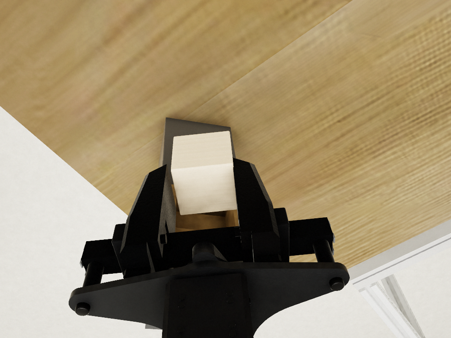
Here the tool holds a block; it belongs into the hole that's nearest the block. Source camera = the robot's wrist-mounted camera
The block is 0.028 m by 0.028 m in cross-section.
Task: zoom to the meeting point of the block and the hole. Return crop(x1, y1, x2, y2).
crop(110, 150, 260, 300)
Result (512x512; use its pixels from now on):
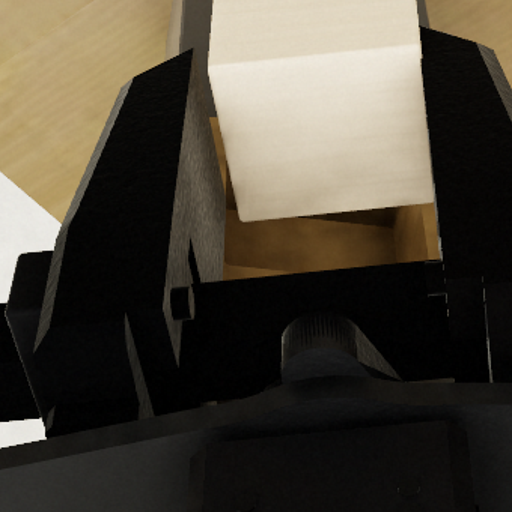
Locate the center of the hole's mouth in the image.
[325, 206]
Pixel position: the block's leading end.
[336, 150]
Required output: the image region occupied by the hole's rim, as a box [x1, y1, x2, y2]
[224, 132, 432, 286]
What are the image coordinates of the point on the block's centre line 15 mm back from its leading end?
[324, 71]
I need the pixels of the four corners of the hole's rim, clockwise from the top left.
[227, 132], [413, 155], [432, 286], [224, 264]
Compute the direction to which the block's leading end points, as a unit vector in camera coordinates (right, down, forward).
[0.09, 0.79, 0.61]
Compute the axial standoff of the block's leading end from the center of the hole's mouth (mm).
18
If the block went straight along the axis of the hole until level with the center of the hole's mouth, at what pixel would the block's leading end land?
[313, 241]
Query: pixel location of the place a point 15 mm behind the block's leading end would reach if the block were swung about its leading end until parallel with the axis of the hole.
[356, 69]
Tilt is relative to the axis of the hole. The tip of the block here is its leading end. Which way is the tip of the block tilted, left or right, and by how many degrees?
Right, 17 degrees
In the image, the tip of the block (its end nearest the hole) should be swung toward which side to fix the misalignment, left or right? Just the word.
left
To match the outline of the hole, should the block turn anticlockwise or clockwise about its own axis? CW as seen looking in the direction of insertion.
Anticlockwise
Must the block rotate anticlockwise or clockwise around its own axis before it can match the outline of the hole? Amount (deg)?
2° anticlockwise
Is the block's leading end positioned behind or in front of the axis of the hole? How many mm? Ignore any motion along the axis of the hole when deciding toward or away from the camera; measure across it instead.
9 mm in front
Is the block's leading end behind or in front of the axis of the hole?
In front
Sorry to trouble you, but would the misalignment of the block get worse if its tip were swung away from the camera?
Yes
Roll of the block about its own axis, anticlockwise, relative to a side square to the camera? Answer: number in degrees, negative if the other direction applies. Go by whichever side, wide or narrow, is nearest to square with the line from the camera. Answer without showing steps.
-4
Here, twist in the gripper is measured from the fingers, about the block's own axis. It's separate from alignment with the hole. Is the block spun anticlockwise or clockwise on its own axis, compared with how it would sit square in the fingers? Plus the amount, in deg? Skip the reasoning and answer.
0°
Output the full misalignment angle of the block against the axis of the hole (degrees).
18
